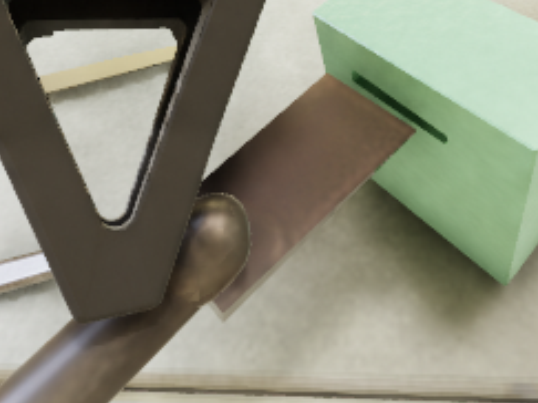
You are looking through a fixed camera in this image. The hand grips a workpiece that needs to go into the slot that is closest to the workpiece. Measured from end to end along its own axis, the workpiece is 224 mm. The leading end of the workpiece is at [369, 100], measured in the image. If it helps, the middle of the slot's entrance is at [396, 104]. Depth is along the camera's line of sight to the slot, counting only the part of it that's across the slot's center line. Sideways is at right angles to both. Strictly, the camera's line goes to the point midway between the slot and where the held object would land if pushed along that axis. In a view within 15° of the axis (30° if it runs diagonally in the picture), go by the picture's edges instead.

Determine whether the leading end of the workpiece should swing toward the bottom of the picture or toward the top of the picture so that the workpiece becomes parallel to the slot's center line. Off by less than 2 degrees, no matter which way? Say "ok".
ok

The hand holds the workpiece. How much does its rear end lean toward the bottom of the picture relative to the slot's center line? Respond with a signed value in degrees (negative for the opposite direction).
+1

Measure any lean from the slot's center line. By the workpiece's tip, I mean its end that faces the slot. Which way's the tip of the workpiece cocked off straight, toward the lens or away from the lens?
Away

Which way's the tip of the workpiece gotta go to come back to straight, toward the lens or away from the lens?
Toward
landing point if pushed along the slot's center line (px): [383, 87]
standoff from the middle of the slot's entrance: 0.0056 m
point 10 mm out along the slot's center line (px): [371, 128]
